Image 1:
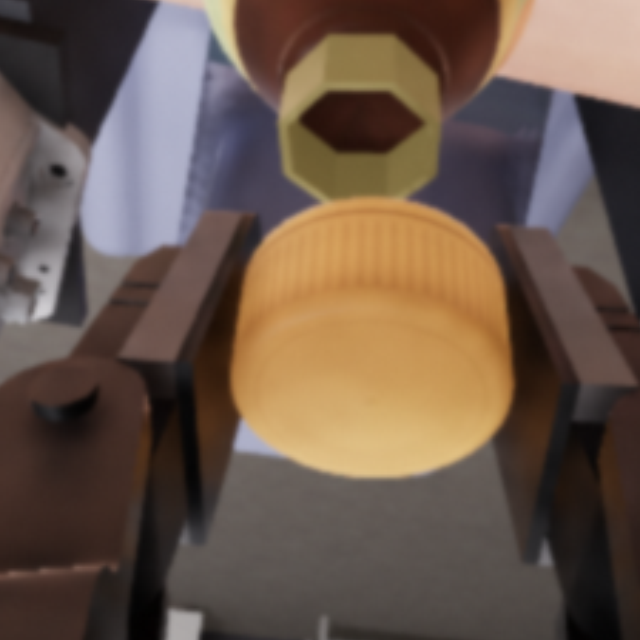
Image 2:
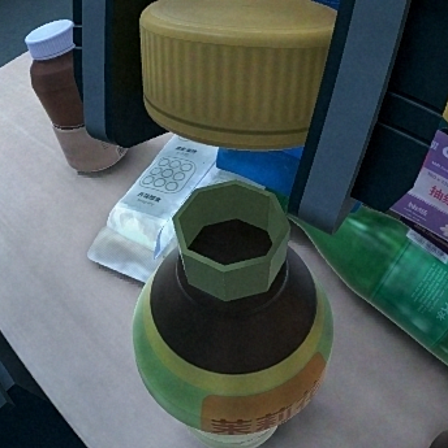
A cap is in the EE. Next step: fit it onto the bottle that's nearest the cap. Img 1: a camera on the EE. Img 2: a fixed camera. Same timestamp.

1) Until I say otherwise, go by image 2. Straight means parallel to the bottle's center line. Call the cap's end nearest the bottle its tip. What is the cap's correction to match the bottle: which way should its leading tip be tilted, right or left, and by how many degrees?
Right, 4 degrees

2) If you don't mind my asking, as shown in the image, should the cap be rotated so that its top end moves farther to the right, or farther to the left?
Its top end should move 4° farther to the left.

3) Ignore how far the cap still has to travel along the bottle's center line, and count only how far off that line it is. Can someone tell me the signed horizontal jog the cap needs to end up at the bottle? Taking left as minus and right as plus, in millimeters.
-3.4 mm

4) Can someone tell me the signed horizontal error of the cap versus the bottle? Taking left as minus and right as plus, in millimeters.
+3.4 mm

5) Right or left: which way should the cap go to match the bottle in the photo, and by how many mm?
Left, 3.4 mm

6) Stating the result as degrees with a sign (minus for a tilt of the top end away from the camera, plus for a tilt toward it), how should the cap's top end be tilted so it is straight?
+7°

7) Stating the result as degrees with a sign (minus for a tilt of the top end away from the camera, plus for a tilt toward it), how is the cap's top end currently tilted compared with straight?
-7°

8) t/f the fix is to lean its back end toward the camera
true
